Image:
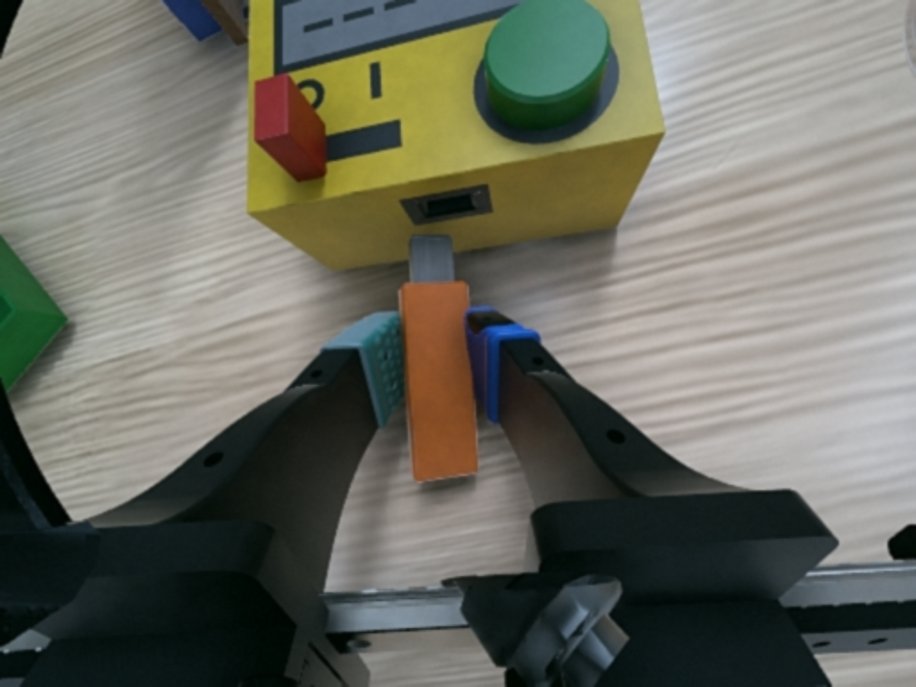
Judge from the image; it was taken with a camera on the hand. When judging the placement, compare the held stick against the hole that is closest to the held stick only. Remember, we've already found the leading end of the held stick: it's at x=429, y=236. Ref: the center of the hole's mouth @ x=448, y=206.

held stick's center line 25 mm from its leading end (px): x=435, y=320
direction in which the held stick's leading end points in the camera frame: [-0.06, -1.00, -0.05]
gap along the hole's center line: 4.6 mm
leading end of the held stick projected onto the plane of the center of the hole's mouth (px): x=428, y=222
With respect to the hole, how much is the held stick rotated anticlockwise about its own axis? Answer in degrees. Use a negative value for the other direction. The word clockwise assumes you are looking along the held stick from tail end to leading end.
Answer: -23
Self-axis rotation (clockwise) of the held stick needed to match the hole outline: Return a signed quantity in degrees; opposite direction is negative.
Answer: -23
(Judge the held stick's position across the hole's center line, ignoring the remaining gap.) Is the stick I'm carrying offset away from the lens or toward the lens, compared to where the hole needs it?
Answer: It's offset away from the lens.
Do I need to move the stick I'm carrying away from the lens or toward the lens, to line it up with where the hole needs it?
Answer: I need to move it toward the lens.
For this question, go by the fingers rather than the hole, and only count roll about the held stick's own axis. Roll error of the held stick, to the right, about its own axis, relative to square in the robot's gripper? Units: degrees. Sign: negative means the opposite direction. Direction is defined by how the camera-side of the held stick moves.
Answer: 14
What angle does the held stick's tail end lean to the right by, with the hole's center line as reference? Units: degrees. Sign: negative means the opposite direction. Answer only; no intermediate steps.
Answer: -1
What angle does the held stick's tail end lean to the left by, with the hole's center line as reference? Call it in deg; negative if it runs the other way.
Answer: 1
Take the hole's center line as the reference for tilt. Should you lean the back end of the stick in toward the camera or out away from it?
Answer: toward
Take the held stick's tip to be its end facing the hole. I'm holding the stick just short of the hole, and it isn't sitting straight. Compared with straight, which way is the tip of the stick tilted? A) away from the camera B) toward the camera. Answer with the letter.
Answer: B
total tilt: 13 degrees
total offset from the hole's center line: 9.8 mm
